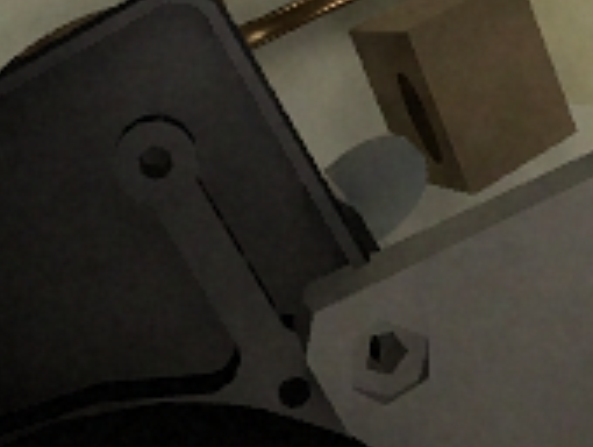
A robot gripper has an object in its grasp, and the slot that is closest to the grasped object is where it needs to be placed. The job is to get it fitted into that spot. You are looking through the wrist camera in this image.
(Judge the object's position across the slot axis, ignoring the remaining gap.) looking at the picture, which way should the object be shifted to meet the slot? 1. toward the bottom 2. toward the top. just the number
2
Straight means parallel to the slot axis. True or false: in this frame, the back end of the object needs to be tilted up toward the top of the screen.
True
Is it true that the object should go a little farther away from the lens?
Yes
